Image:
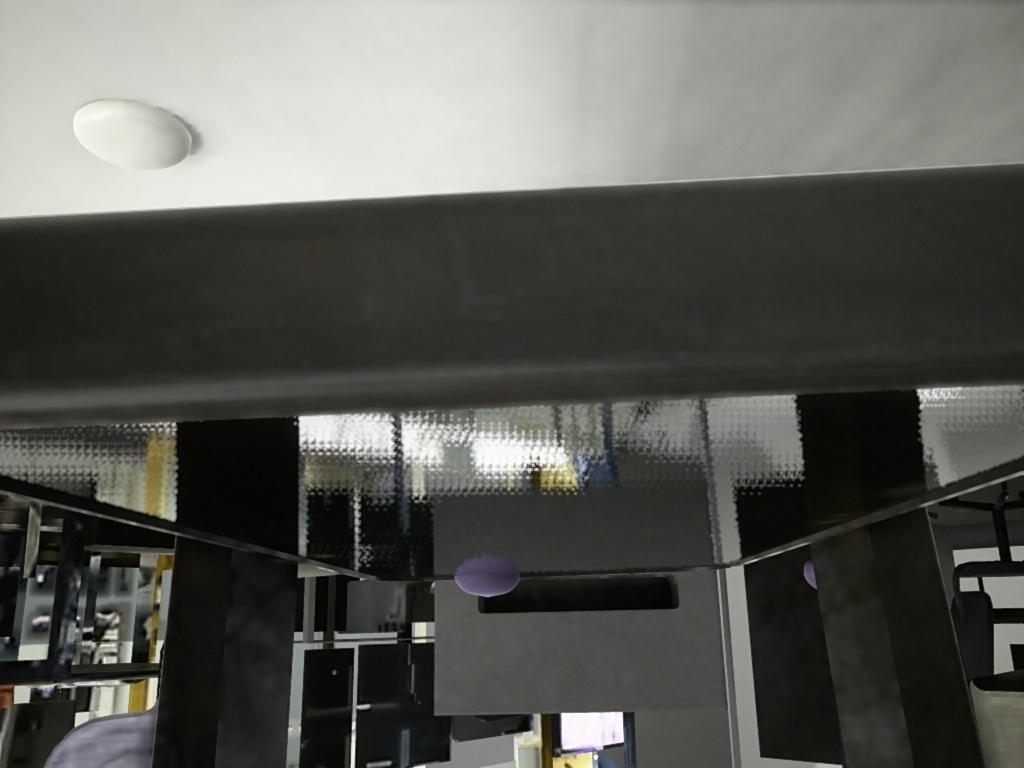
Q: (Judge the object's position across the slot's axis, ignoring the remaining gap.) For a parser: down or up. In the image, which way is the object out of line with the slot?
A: up
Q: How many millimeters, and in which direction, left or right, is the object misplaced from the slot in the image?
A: 6 mm, left
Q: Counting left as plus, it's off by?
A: 6 mm
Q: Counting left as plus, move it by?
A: -6 mm
